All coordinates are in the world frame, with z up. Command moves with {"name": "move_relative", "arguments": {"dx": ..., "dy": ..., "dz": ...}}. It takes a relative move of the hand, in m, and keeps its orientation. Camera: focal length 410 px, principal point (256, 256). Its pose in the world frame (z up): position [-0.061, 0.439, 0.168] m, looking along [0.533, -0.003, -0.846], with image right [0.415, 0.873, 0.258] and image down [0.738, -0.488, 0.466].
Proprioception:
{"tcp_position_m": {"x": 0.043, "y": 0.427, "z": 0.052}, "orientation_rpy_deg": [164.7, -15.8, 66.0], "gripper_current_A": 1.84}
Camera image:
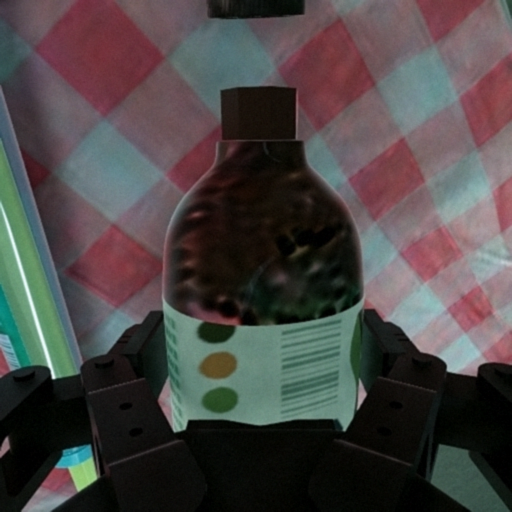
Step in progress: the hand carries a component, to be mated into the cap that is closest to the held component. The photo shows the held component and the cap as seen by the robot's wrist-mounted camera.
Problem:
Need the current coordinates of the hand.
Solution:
{"x": 0.043, "y": 0.427, "z": 0.052}
